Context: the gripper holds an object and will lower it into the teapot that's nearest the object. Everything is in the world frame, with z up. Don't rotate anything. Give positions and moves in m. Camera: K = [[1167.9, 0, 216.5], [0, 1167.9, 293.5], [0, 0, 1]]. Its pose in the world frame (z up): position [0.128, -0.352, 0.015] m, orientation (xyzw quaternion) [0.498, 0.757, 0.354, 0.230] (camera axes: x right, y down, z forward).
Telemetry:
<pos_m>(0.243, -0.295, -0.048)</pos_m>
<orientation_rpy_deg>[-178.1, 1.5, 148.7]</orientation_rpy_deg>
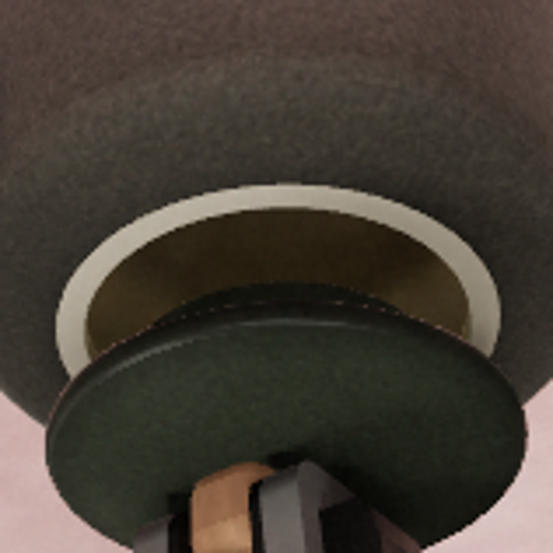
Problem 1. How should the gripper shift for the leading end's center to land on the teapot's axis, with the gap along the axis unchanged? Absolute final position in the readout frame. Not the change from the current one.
(0.240, -0.297, -0.048)
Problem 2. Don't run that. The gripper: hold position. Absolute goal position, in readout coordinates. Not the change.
(0.243, -0.295, -0.048)
